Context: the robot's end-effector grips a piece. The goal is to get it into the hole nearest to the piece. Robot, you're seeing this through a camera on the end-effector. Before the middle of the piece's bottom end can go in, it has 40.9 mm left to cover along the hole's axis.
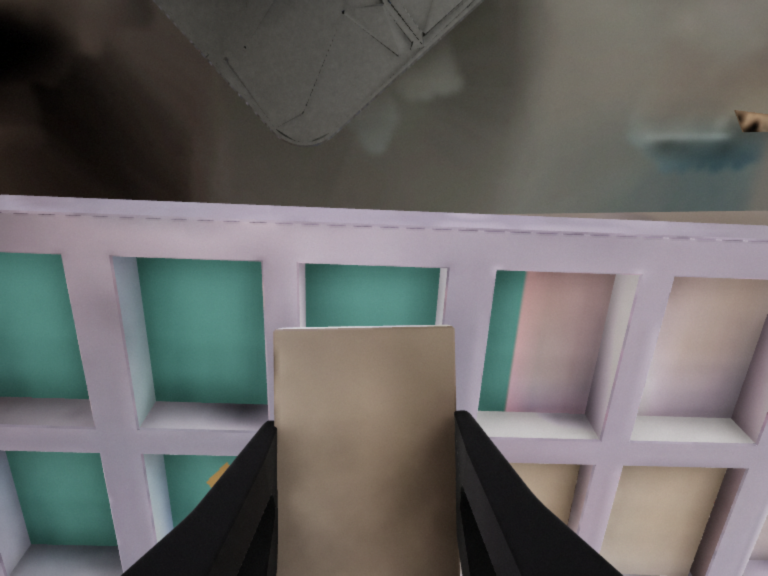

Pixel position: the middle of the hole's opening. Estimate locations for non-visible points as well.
[369, 355]
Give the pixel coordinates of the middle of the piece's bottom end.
[367, 444]
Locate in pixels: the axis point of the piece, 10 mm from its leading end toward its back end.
[366, 456]
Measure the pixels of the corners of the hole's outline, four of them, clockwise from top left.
[297, 262], [448, 267], [432, 437], [300, 433]
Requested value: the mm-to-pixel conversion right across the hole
3.4
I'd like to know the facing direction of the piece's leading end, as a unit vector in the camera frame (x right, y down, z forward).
[-0.01, 0.04, 1.00]
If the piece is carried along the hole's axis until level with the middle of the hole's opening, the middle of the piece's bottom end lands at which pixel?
[369, 352]
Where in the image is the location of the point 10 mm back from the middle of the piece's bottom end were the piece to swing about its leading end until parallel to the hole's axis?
[366, 475]
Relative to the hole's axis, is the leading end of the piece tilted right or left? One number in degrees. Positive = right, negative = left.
+1
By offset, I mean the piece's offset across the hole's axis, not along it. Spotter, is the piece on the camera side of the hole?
Yes
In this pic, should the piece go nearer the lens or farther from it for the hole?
Farther
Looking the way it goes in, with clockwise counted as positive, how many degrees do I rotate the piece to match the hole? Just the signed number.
+3
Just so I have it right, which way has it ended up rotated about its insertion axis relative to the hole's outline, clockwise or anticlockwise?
Anticlockwise
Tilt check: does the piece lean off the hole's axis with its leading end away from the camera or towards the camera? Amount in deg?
25° away
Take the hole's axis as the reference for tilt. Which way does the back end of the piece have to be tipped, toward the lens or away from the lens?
Away from the lens
